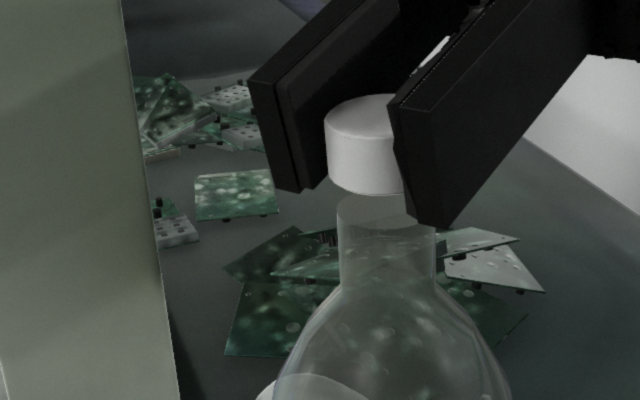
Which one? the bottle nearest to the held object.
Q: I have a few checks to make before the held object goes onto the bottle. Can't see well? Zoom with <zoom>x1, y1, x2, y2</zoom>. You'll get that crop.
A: <zoom>300, 60, 500, 260</zoom>
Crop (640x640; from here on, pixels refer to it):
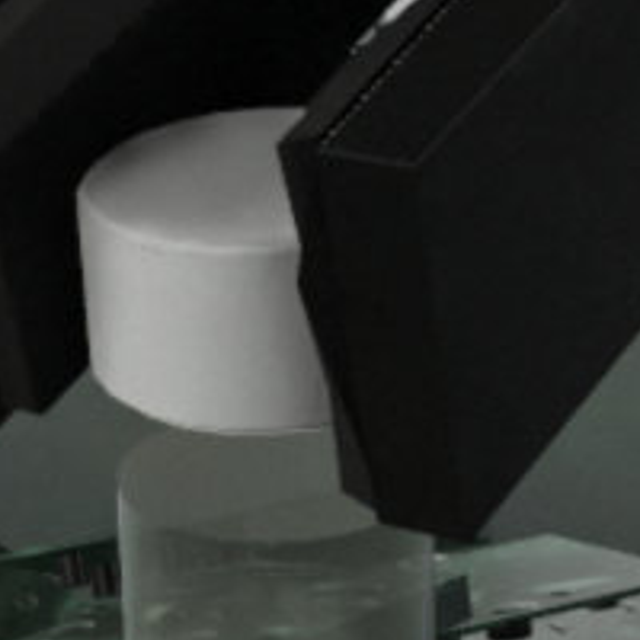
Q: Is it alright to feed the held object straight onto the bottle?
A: Yes. It's lined up and straight, so push it straight on.
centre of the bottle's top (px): (274, 472)
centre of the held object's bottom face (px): (273, 359)
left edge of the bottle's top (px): (114, 476)
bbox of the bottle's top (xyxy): [115, 407, 433, 542]
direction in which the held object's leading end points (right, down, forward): [0.08, 0.89, 0.44]
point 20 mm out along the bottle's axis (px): (266, 201)
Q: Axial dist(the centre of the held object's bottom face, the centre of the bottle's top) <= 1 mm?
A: no
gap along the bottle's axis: 8.4 mm
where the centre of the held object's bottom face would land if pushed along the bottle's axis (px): (276, 471)
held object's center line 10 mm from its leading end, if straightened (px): (269, 223)
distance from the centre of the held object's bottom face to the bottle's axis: 0.2 mm
